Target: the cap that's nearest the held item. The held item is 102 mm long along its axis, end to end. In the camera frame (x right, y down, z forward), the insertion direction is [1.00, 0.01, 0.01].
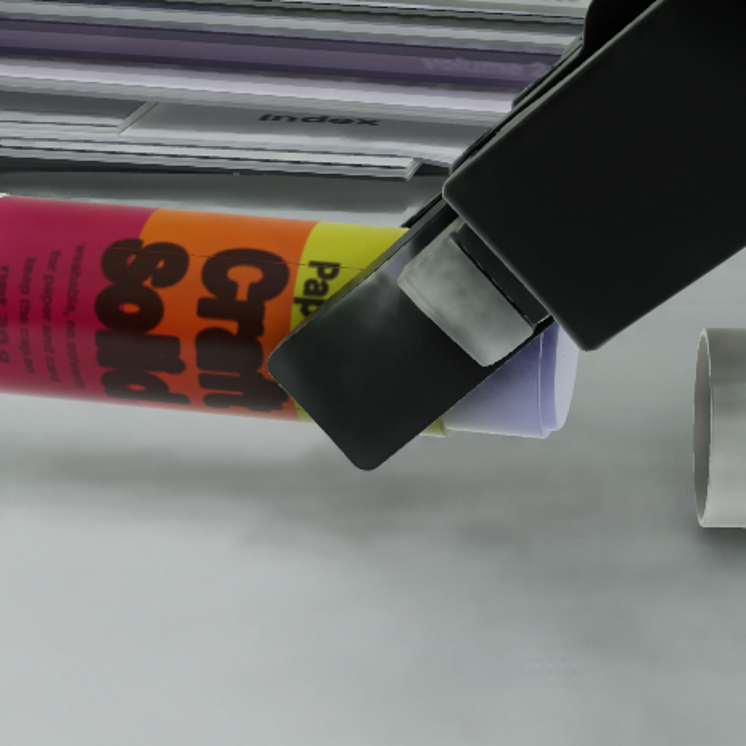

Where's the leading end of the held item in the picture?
(568,345)
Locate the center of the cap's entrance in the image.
(701,427)
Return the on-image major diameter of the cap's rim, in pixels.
186 px
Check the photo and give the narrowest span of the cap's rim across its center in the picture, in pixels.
17 px
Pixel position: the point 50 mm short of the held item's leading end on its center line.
(227,315)
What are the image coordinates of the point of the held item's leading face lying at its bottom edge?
(560,431)
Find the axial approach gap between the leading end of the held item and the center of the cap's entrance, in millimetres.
20 mm
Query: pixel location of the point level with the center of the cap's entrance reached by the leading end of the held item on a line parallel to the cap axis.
(708,346)
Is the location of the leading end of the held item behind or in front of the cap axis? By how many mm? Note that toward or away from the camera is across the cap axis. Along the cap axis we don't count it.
Can't tell exactly from this view: somewhere between 14 mm in front and 3 mm in front. I'd look again from closer, or from another side.
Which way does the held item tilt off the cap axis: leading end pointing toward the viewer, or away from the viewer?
toward
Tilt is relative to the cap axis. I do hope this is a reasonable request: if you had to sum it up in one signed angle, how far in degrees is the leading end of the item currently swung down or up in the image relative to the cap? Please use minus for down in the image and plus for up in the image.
-5°
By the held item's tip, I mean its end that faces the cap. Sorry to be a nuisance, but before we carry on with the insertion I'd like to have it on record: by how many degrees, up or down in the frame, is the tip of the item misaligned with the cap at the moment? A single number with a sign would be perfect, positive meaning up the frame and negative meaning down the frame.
-5°
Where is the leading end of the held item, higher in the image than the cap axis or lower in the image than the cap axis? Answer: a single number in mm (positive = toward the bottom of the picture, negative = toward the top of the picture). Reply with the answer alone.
-12
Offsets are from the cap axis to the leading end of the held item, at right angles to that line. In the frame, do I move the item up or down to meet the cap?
down
